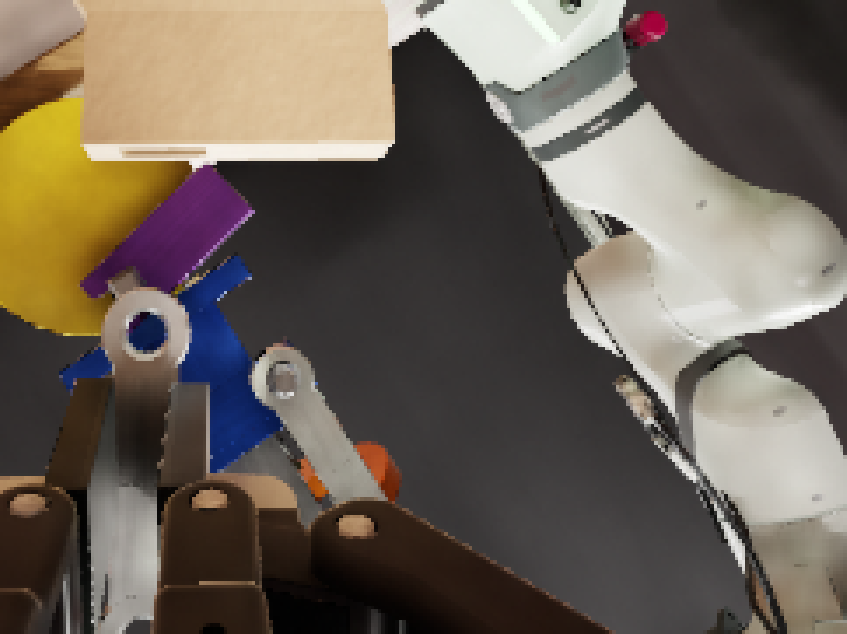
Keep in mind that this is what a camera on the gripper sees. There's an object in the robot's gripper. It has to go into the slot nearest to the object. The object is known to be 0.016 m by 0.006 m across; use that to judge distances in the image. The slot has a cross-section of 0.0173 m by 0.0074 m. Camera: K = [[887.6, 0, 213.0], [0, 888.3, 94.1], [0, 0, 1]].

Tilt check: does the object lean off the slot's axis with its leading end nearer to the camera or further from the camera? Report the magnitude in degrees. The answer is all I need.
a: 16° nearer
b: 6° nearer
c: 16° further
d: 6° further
b
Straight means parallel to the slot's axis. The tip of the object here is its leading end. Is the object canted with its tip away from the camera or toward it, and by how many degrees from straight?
Tip toward the camera, 6°
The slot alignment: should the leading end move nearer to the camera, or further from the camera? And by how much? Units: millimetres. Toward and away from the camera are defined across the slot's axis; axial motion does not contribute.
Can't tell exactly from this view: somewhere between 1.0 mm nearer and 12.0 mm further. I'd look again from closer, or from another side.
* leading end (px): [147, 288]
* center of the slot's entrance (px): [164, 152]
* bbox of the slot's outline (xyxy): [118, 148, 207, 156]
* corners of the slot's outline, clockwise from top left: [118, 148], [207, 148], [207, 156], [122, 156]
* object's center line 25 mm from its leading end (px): [145, 429]
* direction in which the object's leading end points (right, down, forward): [0.00, -0.98, 0.18]
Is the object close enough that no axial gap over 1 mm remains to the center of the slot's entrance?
no
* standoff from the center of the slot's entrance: 26.7 mm
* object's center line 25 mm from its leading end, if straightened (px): [145, 431]
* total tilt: 6°
